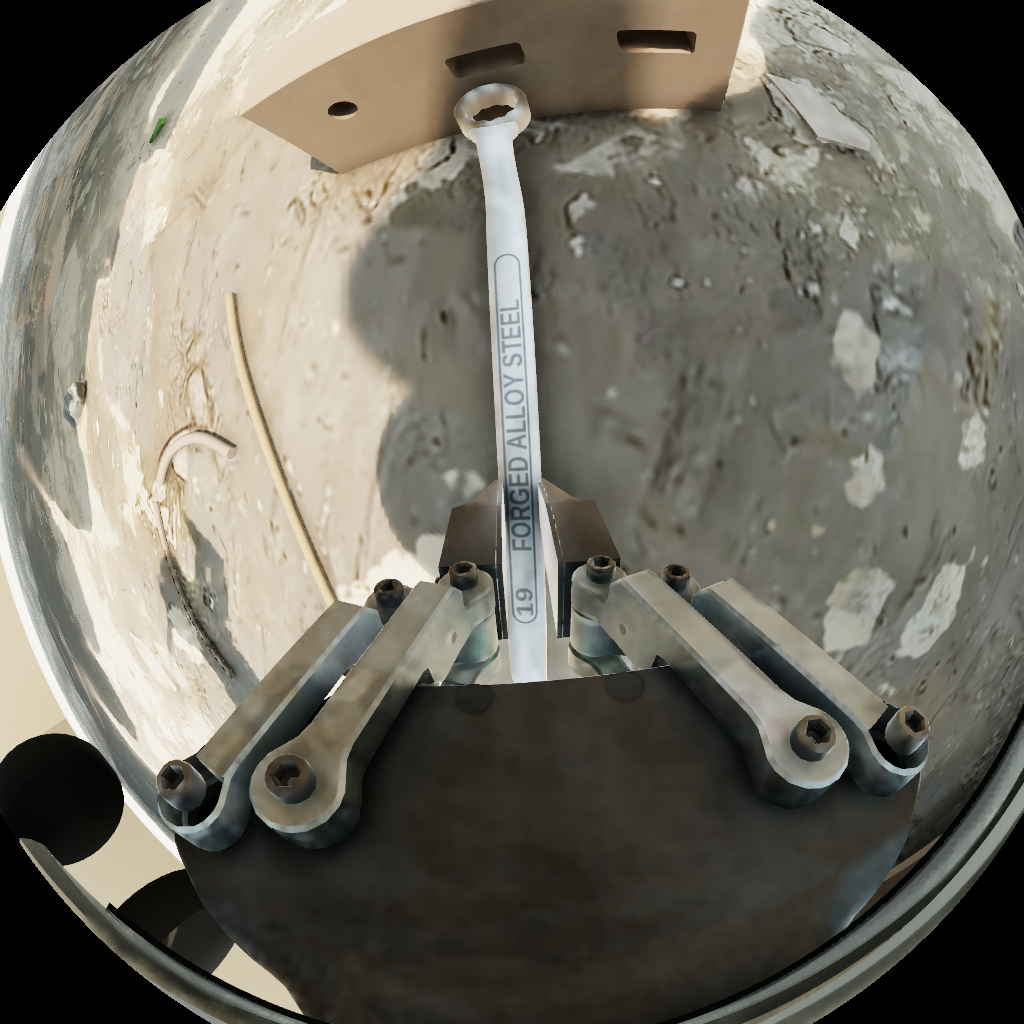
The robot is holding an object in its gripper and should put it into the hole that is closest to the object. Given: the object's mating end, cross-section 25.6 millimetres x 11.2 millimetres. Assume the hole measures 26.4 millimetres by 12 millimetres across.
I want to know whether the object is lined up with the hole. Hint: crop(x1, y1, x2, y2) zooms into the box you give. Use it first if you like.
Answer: crop(360, 0, 700, 340)
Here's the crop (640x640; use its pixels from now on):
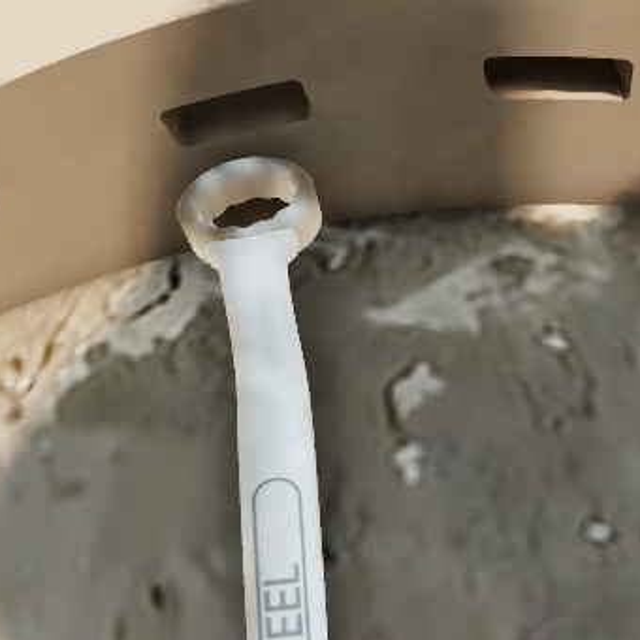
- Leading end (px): (247, 173)
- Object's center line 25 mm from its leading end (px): (252, 252)
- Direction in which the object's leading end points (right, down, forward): [-0.05, -0.98, -0.17]
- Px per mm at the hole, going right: 5.5
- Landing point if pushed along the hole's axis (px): (246, 158)
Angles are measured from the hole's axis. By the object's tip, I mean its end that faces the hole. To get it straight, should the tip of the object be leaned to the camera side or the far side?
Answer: Lean it 4.3° to the camera side.
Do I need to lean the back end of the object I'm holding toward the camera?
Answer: No.
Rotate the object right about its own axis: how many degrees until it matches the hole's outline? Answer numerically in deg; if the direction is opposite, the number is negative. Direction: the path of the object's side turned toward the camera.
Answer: -4.6
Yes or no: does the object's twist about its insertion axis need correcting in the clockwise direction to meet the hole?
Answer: No
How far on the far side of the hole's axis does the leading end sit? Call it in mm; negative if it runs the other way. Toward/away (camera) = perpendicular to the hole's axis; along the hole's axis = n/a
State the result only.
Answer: +14.0
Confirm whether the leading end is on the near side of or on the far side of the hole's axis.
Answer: Far side
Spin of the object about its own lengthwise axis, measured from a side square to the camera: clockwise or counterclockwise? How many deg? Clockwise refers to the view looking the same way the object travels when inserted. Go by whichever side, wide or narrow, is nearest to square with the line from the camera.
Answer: 11.1° counterclockwise
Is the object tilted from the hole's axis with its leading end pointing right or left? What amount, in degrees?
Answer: 0.6° right
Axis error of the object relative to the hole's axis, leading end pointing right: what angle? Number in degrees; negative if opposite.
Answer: +0.6
